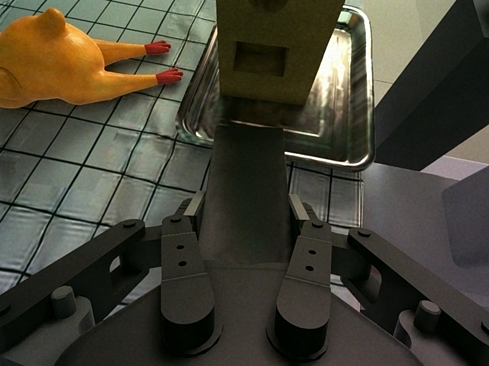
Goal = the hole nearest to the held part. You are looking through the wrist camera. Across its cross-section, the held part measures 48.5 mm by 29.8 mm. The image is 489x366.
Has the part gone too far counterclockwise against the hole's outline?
Yes
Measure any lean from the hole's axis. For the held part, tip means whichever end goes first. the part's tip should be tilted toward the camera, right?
yes
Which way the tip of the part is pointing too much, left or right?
It points too much to the left.
